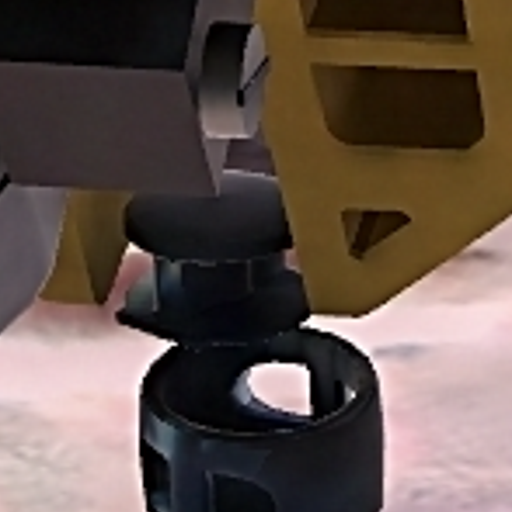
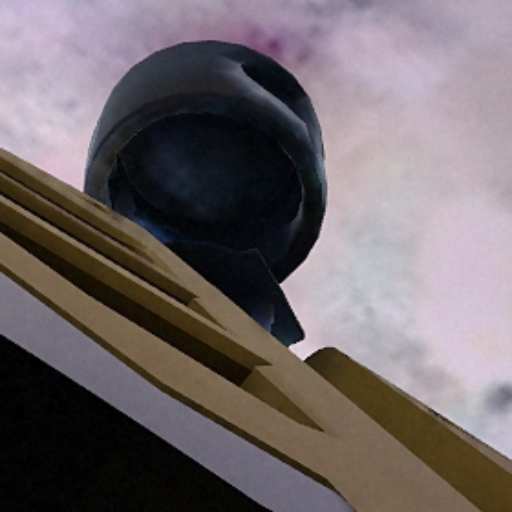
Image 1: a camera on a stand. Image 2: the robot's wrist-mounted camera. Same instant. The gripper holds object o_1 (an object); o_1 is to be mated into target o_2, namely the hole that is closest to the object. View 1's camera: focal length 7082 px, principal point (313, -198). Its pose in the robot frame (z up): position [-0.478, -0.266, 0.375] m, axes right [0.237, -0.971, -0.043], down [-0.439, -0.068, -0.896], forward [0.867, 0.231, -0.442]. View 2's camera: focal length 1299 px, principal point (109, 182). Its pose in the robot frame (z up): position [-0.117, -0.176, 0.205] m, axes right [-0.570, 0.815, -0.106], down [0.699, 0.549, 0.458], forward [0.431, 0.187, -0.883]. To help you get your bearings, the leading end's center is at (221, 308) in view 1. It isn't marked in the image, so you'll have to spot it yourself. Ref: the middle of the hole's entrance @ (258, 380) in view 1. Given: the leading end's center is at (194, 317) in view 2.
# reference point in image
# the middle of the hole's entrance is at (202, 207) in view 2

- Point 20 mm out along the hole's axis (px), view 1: (244, 122)
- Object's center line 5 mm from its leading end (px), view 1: (218, 241)
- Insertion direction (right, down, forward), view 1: [0.04, 0.90, 0.44]
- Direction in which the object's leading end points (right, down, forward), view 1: [0.02, 0.94, 0.34]
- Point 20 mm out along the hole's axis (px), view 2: (186, 386)
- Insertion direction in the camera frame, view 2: [0.11, -0.46, 0.88]
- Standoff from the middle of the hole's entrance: 1 mm
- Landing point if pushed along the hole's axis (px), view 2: (195, 305)
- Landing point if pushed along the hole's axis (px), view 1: (222, 326)

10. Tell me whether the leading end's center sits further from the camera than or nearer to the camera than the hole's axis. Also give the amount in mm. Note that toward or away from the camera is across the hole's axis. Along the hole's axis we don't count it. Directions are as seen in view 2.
Further, 8 mm

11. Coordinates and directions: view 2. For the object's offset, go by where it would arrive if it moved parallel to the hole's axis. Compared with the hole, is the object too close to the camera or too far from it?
Too far

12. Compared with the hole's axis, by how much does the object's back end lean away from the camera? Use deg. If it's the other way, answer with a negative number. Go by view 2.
6

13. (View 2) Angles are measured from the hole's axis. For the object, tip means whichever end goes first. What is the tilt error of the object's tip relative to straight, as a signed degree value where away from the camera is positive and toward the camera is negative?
-6°

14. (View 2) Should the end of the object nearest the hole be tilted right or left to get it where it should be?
left

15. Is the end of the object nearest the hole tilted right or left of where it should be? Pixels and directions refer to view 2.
right

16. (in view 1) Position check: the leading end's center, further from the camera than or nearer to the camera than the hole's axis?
Further

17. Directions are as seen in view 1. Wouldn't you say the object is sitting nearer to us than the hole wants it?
No

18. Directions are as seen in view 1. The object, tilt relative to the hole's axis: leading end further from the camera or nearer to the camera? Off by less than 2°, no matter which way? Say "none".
Nearer

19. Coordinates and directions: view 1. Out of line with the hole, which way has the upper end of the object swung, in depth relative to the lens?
Away from the lens
